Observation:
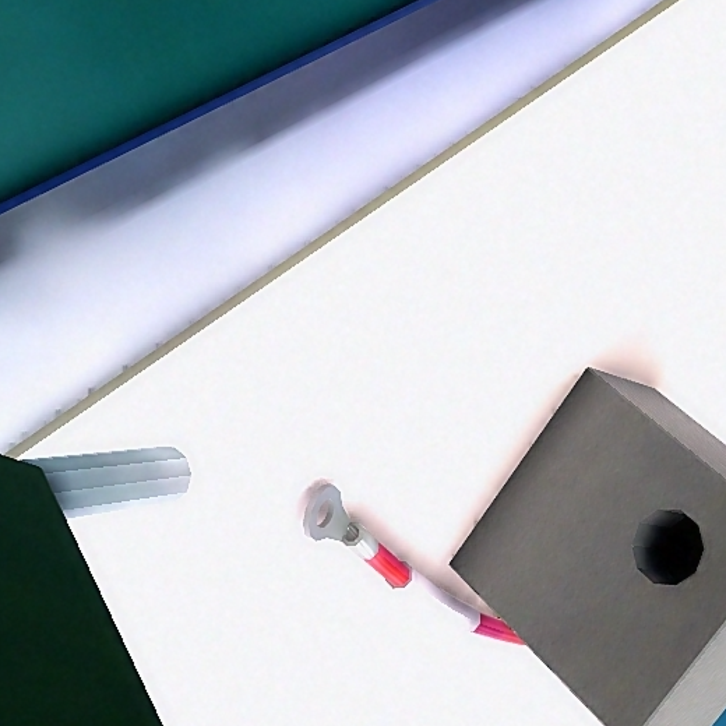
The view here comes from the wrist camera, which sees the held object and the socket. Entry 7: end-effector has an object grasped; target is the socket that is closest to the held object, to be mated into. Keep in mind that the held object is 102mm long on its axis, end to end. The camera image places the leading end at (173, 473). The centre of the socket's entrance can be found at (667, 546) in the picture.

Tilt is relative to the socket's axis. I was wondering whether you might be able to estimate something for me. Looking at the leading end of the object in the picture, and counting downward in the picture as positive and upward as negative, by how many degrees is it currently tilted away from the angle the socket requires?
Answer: -9°
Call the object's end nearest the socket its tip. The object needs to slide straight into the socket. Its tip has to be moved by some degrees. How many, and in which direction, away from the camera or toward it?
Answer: 14 degrees, toward the camera.
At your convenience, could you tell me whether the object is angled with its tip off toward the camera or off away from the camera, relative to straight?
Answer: Away
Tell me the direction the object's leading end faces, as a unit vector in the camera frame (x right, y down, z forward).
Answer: [0.50, 0.01, 0.87]
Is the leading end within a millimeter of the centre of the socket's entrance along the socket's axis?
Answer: No
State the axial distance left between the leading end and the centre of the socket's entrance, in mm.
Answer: 101.9
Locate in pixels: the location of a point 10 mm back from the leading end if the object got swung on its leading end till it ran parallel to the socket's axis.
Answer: (95, 461)
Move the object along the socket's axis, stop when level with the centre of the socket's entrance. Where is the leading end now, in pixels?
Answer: (664, 547)
